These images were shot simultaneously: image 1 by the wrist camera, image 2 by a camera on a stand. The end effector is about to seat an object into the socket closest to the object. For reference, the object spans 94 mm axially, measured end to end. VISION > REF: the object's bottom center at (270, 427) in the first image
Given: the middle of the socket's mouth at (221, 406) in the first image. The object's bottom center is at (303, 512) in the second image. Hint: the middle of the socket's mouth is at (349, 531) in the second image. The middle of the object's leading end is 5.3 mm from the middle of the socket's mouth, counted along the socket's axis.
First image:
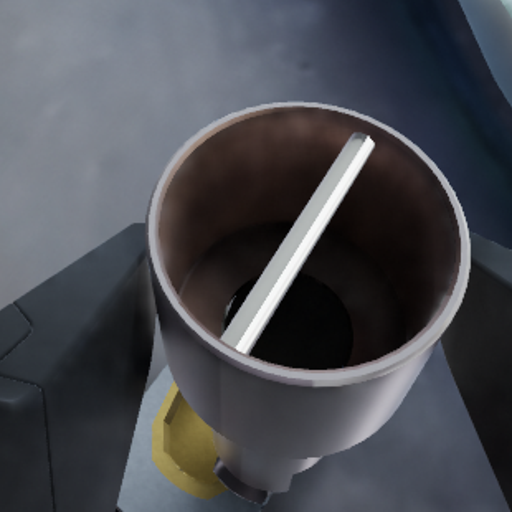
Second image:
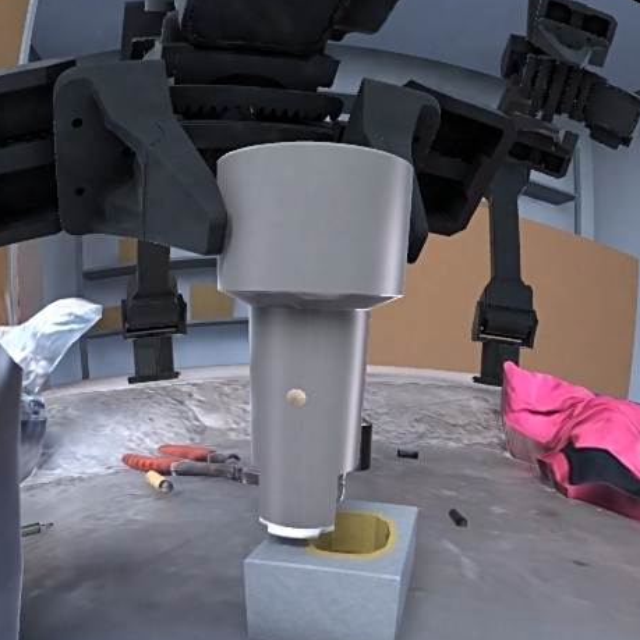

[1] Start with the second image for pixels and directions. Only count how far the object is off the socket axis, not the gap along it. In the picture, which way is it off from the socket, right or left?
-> left
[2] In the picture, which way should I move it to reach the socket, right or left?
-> right
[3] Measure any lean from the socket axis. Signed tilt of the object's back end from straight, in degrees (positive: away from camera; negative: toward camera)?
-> -10°
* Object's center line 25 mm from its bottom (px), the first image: (276, 392)
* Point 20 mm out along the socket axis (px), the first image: (217, 394)
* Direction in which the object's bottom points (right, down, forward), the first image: [0.01, 0.64, 0.77]
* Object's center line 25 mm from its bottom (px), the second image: (306, 428)
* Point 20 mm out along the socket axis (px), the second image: (352, 463)
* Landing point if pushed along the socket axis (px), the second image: (303, 530)
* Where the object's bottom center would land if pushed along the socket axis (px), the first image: (270, 429)
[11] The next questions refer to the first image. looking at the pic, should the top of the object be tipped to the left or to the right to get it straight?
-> left
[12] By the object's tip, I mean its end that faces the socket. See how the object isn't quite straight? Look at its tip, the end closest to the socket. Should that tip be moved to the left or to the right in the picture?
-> Right
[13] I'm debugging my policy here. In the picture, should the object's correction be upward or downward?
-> Upward
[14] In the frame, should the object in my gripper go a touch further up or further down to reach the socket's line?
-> up
